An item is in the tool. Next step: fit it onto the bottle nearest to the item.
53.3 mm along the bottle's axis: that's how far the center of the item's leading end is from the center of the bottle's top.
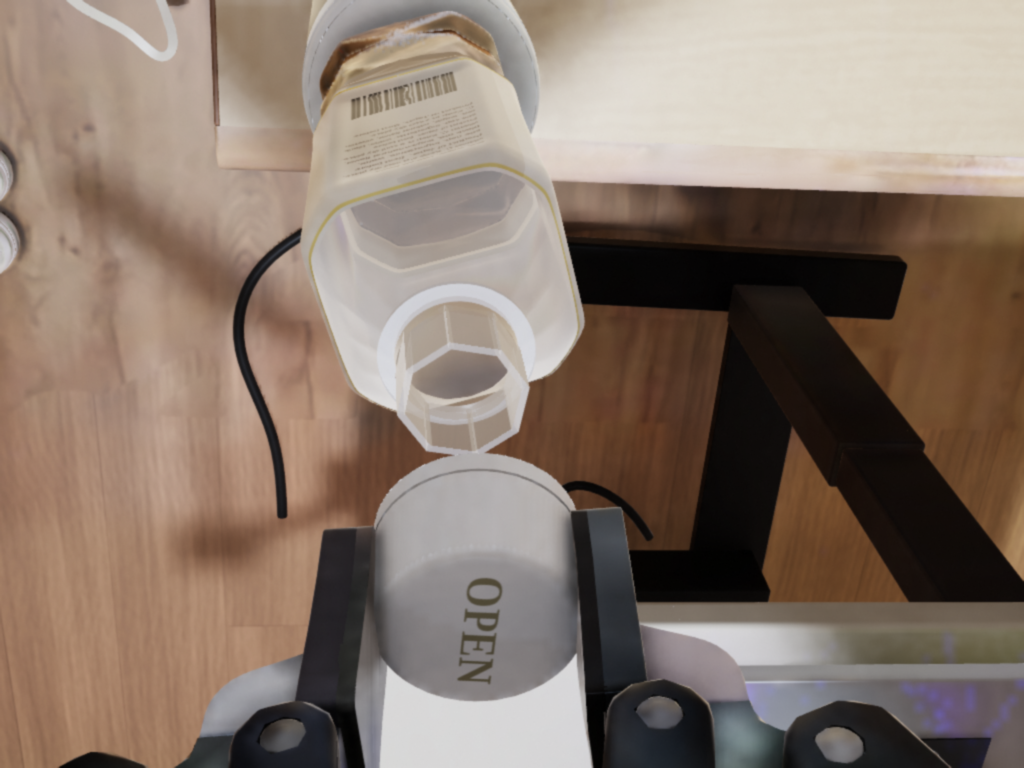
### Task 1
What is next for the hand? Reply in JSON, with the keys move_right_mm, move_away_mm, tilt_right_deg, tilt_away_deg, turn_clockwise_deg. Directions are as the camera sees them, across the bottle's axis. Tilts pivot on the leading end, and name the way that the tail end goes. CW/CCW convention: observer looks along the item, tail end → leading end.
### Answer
{"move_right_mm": 0.7, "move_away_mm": 6.6, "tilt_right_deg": 4, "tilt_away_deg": -5, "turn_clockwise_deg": 0}
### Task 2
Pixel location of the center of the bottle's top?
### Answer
(462, 401)
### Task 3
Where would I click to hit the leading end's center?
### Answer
(476, 533)
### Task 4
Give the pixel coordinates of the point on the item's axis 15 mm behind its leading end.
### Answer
(478, 602)
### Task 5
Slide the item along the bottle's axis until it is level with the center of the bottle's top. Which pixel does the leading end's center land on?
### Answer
(455, 371)
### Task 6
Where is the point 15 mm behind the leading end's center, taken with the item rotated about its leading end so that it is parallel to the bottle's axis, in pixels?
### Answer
(484, 595)
